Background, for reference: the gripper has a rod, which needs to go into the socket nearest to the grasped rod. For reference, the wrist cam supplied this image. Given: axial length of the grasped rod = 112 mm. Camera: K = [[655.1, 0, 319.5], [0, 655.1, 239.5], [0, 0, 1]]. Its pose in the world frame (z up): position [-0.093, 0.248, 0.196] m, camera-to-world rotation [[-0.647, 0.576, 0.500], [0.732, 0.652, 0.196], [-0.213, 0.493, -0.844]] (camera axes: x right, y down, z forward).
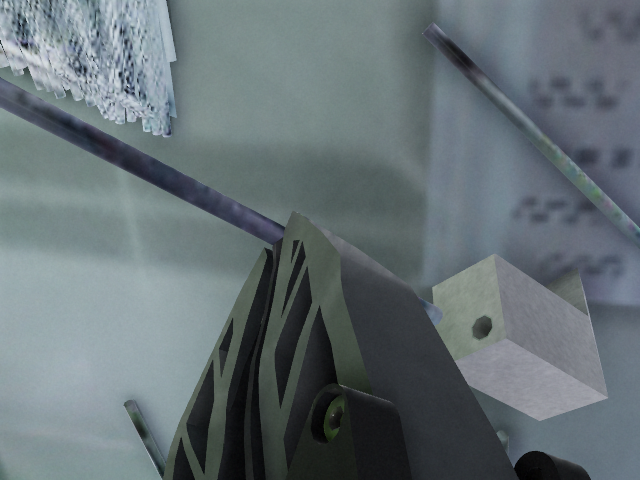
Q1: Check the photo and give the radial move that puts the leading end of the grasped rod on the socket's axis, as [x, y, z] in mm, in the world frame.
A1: [-1.4, -1.3, -3.5]
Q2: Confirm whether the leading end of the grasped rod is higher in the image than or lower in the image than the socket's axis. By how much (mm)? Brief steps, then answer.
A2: Leading end at (435, 316), socket at (482, 327)
Gap along the axis ≈ 16.6 mm
Pushed straight in, it lands at (481, 342)
Its miss has a component of 13.4 px toward the bottom of the picture
Scale that way ≈ 4.05 px/mm
Offset = 13.4 / 4.05 = 3.3 mm
Answer: Lower, 3.3 mm
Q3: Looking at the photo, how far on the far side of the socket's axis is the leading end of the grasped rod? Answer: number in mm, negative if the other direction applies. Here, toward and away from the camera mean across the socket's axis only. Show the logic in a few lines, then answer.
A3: Leading end at (435, 316), socket at (482, 327)
Gap along the axis ≈ 16.6 mm
Pushed straight in, it lands at (481, 342)
Its miss has a component of 6.7 px to the near side
Scale that way ≈ 2.96 px/mm
Offset = 6.7 / 2.96 = 2.3 mm
Answer: -2.3
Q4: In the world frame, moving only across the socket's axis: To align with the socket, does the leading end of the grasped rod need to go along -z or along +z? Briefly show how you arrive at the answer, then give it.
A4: Move toward the bottom of the picture ≈ -3.3 mm, along [0.82, 0.20, 0.54]
Move to the far side ≈ 2.3 mm, along [0.57, -0.29, -0.77]
z: -3.3 × 0.54 + 2.3 × -0.77 = -3.6 mm
Answer: -z
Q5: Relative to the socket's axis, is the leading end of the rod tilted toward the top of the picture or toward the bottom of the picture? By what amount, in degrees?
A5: Up, 2°
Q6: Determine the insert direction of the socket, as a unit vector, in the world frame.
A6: [0.00, 0.94, -0.35]
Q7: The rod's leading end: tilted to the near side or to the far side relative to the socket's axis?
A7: Near side
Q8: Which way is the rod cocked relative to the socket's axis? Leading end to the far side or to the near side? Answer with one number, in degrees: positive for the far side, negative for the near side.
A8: -3
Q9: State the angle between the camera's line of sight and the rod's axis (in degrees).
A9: 53°
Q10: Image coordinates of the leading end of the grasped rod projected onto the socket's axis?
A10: (437, 301)
